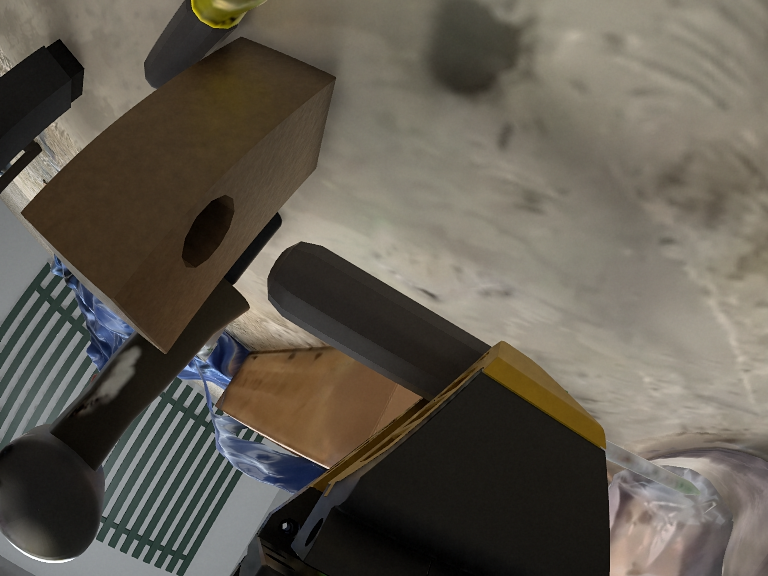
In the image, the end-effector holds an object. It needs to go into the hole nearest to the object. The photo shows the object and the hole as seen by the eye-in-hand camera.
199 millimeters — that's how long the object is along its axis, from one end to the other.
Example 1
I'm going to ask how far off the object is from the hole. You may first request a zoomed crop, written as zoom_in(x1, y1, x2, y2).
zoom_in(140, 130, 520, 510)
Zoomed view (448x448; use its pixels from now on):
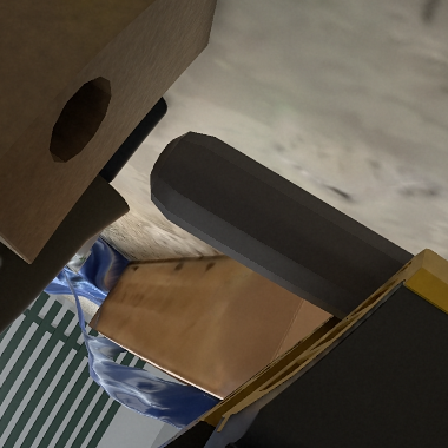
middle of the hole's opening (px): [81, 120]
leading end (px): [162, 159]
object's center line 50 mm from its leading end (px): [335, 261]
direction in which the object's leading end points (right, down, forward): [-0.86, -0.50, -0.03]
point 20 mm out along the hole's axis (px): [143, 160]

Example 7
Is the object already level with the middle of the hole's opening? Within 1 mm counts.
no
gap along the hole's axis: 23.6 mm
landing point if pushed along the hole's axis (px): [89, 114]
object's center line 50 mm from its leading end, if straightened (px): [334, 263]

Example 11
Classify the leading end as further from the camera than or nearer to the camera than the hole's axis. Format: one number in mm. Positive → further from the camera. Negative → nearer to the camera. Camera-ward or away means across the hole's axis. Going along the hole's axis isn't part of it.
+2.1

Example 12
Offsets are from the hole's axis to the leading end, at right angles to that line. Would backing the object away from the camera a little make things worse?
Yes

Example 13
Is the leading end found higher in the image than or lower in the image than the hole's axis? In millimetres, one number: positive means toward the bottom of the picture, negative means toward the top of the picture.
-2.6
